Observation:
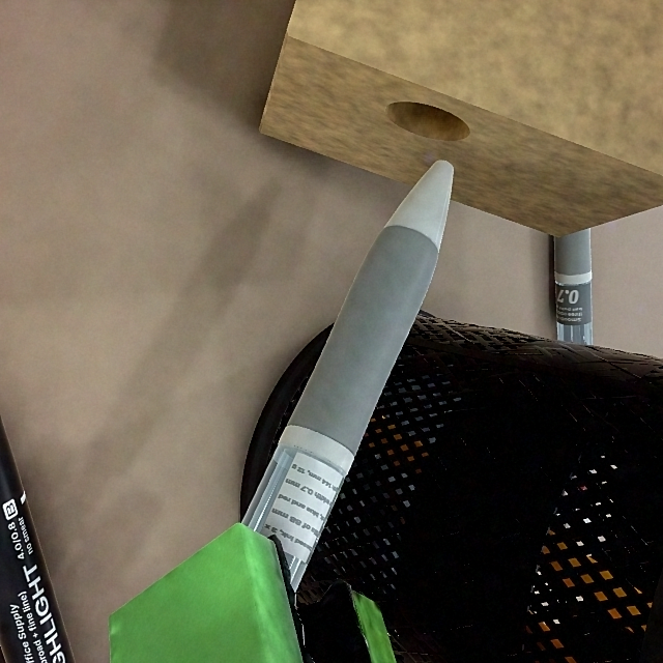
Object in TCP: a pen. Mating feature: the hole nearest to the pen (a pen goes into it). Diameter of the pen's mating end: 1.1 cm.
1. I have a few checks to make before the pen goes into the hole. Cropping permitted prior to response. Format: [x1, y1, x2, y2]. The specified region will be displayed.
[280, 30, 660, 410]
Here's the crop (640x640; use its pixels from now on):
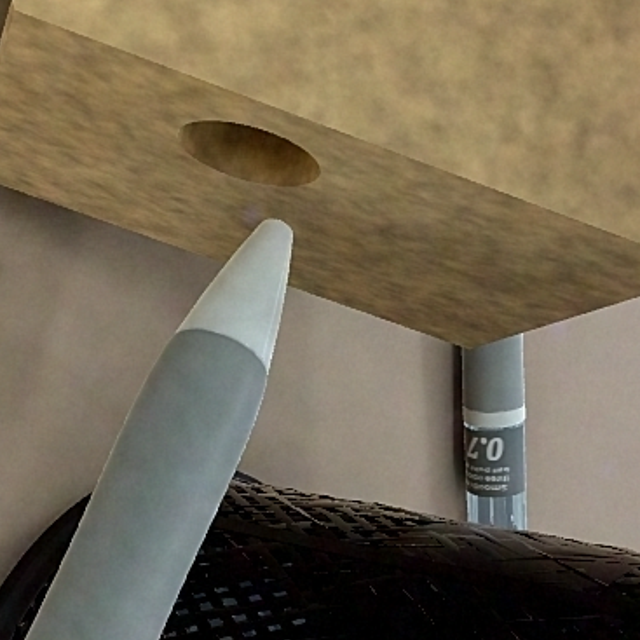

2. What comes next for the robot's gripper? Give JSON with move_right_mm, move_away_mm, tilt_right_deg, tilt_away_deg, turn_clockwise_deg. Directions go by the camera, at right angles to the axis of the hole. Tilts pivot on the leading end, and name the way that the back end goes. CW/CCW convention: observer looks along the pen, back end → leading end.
{"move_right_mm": -4.8, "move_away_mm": -3.2, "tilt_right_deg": 7, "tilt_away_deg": 16, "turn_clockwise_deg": 0}
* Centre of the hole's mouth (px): (248, 154)
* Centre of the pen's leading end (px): (277, 228)
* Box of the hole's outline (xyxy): [176, 120, 319, 186]
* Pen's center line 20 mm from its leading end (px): (201, 397)
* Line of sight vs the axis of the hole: 70°
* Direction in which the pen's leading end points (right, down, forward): [0.40, -0.85, 0.34]
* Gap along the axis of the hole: 5.2 mm
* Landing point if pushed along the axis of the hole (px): (292, 179)
